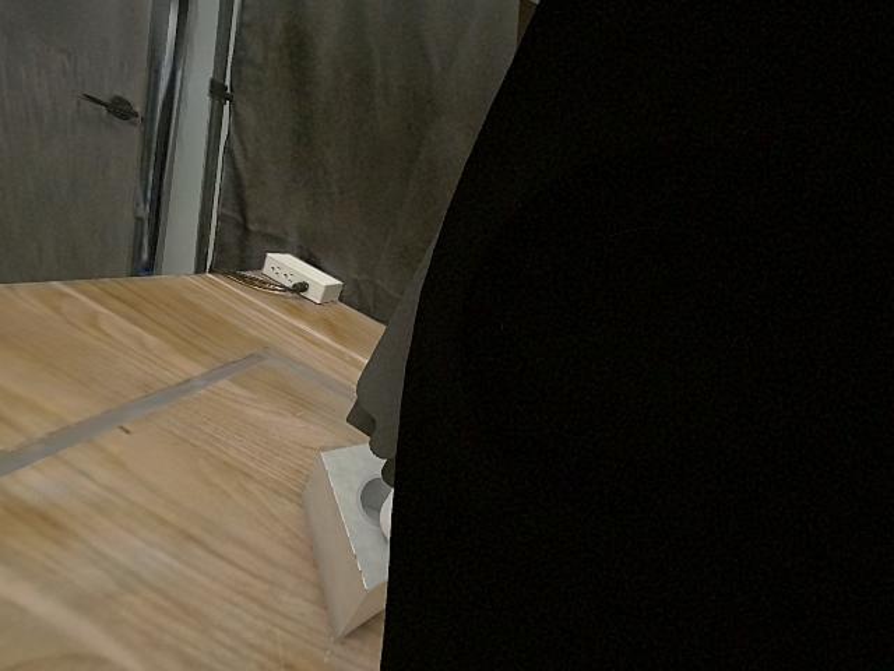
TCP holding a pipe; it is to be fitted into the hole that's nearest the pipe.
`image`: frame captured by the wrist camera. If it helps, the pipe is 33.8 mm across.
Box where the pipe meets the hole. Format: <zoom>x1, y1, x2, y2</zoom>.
<zoom>290, 440, 500, 650</zoom>
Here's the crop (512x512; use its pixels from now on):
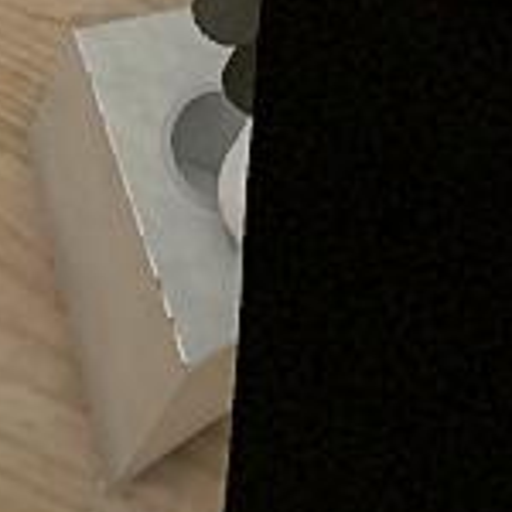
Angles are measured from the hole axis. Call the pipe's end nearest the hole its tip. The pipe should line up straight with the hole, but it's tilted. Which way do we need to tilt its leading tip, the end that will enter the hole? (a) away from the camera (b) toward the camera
b
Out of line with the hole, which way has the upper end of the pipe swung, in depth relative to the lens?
Toward the lens
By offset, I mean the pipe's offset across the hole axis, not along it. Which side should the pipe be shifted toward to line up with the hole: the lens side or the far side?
the far side
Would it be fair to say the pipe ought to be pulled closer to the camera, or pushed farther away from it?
pushed
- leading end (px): (276, 191)
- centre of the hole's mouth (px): (228, 142)
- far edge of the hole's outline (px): (256, 101)
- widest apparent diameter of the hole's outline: 119 px
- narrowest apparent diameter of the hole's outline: 107 px
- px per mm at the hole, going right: 3.3
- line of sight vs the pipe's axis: 33 degrees
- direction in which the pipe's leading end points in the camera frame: [-0.44, 0.79, 0.42]
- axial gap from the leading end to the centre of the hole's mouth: 10 mm
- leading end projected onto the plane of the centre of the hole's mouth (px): (262, 212)
